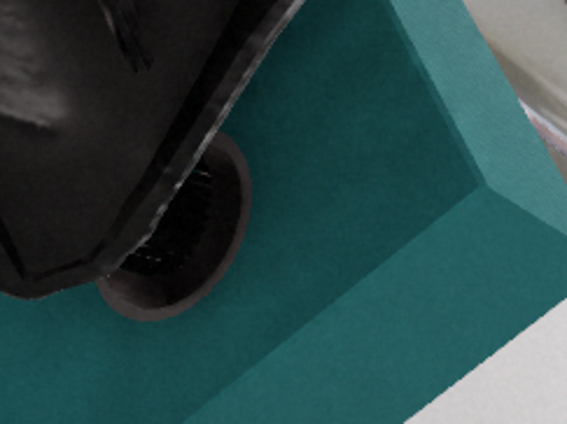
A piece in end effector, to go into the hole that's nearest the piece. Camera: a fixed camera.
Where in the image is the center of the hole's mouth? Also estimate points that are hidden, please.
(169, 221)

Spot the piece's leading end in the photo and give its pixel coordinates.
(171, 211)

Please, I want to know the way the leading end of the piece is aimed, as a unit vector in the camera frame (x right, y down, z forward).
[0.66, 0.25, 0.71]

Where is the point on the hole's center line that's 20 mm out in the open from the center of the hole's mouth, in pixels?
(47, 163)

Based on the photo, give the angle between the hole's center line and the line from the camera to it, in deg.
47°

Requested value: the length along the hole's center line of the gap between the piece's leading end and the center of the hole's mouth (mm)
1.8 mm

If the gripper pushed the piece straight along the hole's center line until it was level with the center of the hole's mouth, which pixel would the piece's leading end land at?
(181, 216)

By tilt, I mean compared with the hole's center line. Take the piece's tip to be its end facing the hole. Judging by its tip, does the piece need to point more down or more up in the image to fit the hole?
down

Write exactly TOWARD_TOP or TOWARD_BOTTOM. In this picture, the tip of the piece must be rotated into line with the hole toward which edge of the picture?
TOWARD_BOTTOM

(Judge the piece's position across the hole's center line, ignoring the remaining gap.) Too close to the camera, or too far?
Too close.

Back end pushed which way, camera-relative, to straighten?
Toward the camera.

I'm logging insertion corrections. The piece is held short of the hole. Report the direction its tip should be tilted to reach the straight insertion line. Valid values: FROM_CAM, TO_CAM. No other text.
FROM_CAM
